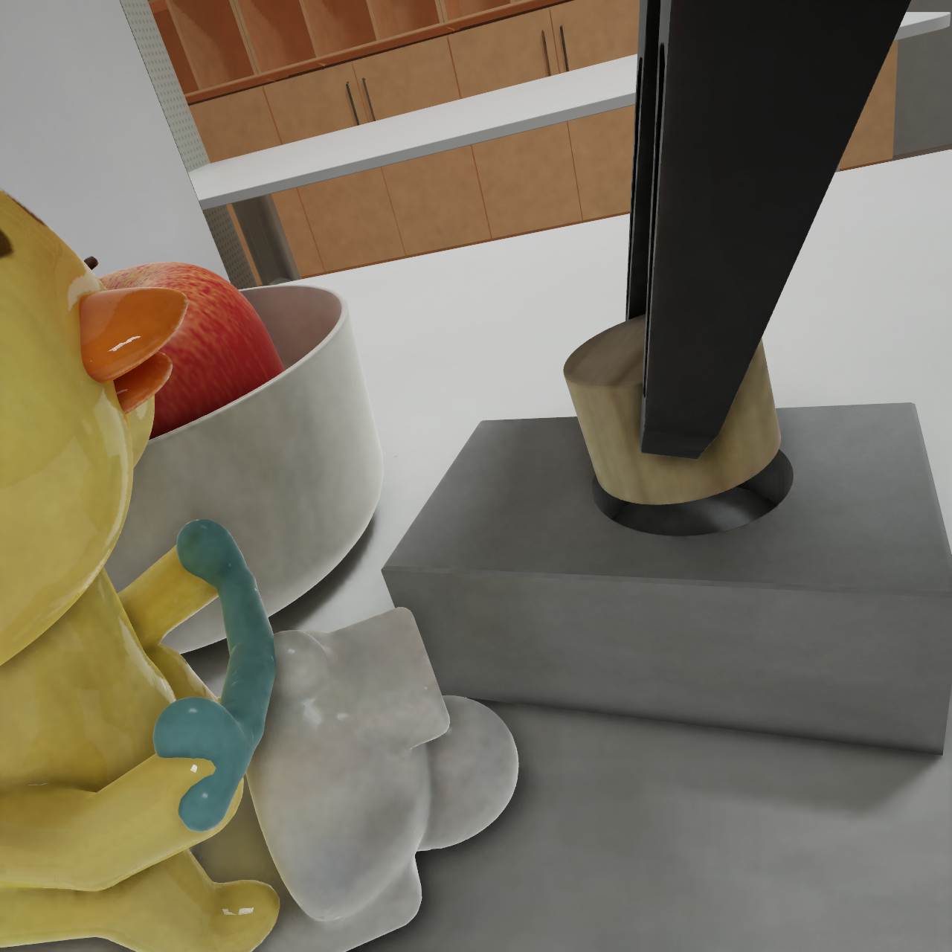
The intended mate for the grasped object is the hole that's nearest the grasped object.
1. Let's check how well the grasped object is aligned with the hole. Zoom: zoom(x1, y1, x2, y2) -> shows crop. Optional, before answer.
zoom(520, 290, 890, 660)
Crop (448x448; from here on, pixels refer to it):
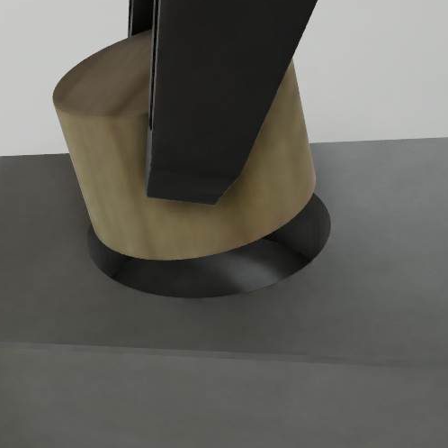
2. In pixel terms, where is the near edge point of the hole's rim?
[211, 297]
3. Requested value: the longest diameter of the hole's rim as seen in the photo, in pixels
245 px
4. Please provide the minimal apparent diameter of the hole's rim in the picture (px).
128 px
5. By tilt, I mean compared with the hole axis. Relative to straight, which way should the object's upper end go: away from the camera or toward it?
Its upper end should go toward the camera.
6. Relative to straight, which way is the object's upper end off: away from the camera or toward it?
Its upper end is off away from the camera.
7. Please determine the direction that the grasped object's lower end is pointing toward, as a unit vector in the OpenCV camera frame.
[0.34, 0.84, 0.42]
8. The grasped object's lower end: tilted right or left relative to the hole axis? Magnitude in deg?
Right, 7.2°
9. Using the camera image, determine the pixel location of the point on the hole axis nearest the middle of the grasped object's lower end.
[200, 197]
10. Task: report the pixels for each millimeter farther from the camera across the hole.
3.7
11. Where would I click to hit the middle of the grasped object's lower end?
[200, 199]
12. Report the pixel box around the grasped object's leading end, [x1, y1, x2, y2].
[93, 146, 315, 261]
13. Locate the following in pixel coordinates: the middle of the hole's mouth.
[203, 226]
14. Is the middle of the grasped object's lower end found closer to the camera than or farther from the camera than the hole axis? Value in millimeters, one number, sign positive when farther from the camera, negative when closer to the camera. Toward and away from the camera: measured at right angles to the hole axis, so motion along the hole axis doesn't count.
-0.5
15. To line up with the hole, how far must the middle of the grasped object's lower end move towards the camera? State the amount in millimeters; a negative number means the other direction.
-0.5
